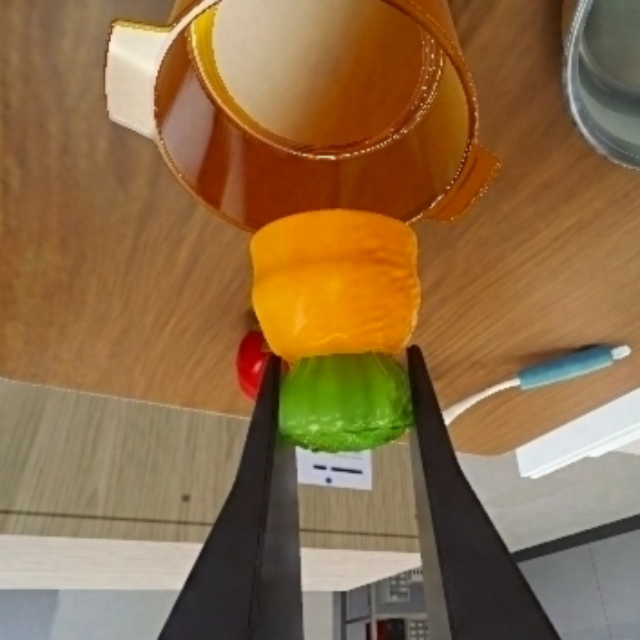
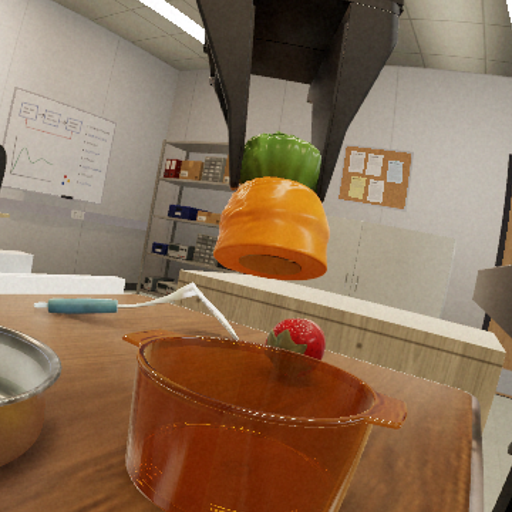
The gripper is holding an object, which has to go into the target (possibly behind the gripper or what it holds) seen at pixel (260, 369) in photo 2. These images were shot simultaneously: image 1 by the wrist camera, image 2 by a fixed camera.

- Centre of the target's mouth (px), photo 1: (318, 143)
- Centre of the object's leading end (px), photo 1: (335, 243)
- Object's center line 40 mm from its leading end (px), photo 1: (343, 419)
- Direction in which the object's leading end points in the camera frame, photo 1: [-0.07, -0.97, 0.25]
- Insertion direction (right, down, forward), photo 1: [-0.07, -0.84, 0.54]
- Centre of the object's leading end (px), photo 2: (269, 266)
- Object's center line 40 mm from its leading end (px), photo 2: (283, 159)
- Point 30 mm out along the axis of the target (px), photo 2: (279, 282)
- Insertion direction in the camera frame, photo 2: [-0.18, 0.98, 0.13]
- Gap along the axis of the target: 0.0345 m
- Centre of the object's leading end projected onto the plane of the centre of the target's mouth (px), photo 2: (248, 366)
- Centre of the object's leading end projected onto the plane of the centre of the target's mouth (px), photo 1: (335, 143)
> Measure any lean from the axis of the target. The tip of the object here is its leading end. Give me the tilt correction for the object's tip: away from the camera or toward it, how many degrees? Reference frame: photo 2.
Away from the camera, 18°
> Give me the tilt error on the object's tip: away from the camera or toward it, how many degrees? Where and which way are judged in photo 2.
Toward the camera, 18°
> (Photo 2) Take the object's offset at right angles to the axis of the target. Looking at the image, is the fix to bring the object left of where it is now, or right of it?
The fix is to bring it right.
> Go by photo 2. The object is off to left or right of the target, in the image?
Left
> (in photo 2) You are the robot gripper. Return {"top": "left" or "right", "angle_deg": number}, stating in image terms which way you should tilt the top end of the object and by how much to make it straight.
{"top": "right", "angle_deg": 3}
